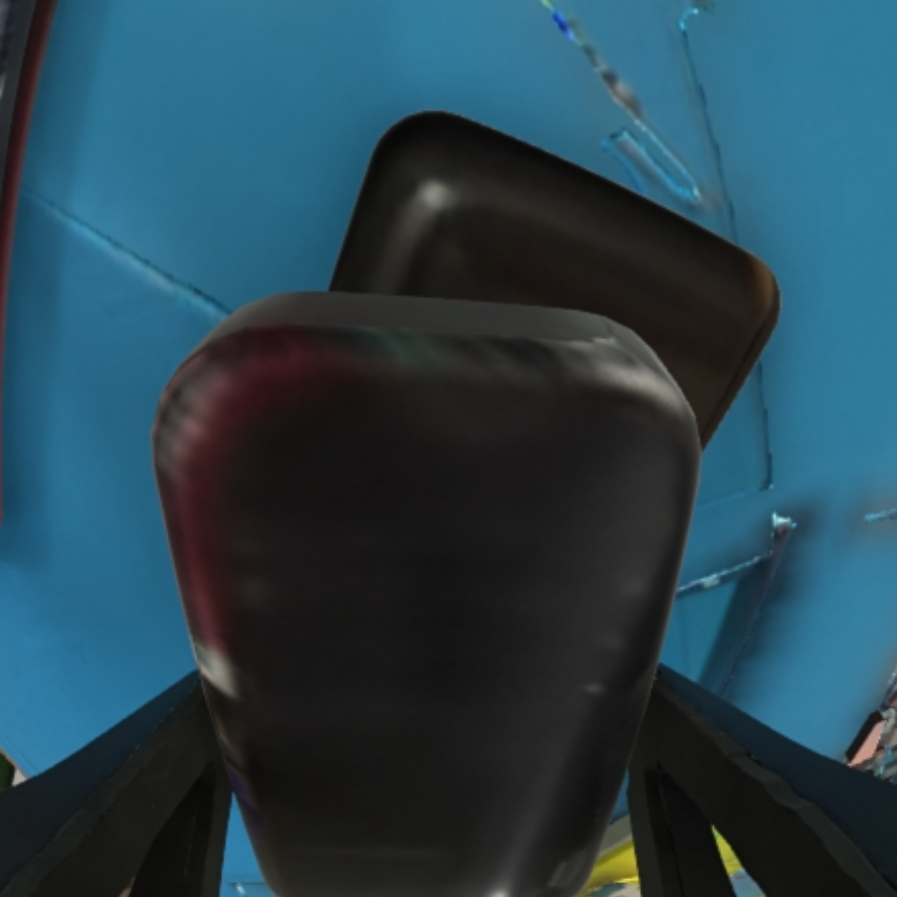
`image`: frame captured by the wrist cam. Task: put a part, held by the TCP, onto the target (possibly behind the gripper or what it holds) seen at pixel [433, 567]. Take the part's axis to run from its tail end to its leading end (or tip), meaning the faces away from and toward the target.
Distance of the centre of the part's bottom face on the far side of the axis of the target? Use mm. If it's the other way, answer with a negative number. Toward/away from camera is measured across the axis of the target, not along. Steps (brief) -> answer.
Leading end at [442, 685], target at [433, 567]
Gap along the axis ≈ 20.0 mm
Pushed straight on, it lands at [440, 601]
Its miss has a component of 34.1 px away from the camera
Scale that way ≈ 4.54 px/mm
Offset = 34.1 / 4.54 = 7.5 mm
So: +7.5
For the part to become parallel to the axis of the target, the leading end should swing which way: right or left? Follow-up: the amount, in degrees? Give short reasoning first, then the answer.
Leading end at [442, 685]
10 mm back along its center line: [443, 736]
If it were straight, that would be at [442, 735]
The difference has a component of 1.1 px right
At about 7.14 px/mm, that's 1.1 / 7.14 = 0.2 mm
Its tail end leans asin(0.2 / 10) = 1° that way, so its leading end points left
So: 1° right
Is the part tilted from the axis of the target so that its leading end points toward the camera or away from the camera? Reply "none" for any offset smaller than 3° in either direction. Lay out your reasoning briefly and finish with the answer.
If it were straight, the part would be seen about 47° from end-on
It's seen about 49° from end-on
Its tail end leans 49 - 47 = 2° away from the camera, so its leading end points toward the camera
So: none
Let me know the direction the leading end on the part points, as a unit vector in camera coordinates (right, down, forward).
[0.01, -0.47, 0.88]
